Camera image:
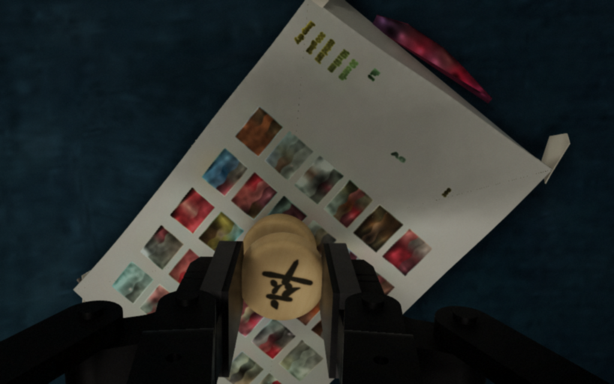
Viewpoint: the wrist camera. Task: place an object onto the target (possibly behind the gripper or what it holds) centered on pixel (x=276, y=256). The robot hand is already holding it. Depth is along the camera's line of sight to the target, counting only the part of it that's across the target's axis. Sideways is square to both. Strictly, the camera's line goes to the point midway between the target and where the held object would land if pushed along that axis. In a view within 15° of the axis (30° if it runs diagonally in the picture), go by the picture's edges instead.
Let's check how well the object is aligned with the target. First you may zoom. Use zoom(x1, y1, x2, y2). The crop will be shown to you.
zoom(210, 160, 380, 330)
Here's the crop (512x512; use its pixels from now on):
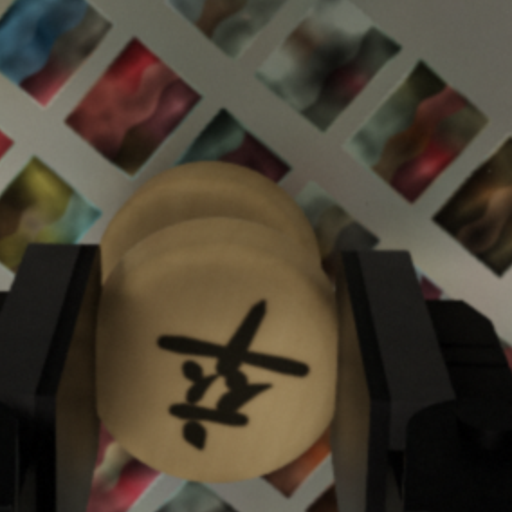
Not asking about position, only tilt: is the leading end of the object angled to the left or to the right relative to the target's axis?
left
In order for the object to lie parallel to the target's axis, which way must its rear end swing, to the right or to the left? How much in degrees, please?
left, 11°
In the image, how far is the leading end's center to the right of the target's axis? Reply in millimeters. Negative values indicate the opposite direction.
+3.6
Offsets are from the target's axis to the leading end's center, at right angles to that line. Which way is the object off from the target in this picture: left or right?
right
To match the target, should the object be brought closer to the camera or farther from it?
Farther
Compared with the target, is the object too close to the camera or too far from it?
Too close
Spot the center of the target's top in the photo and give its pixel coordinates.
[200, 289]
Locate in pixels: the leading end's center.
[218, 328]
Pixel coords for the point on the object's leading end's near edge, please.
[275, 224]
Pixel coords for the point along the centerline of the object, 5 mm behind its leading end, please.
[217, 350]
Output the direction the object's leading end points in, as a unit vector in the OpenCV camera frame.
[-0.03, -0.31, 0.95]
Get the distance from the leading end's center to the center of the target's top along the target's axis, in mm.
15.9 mm
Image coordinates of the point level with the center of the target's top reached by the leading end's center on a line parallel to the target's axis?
[244, 277]
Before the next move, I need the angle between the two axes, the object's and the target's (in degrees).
11°
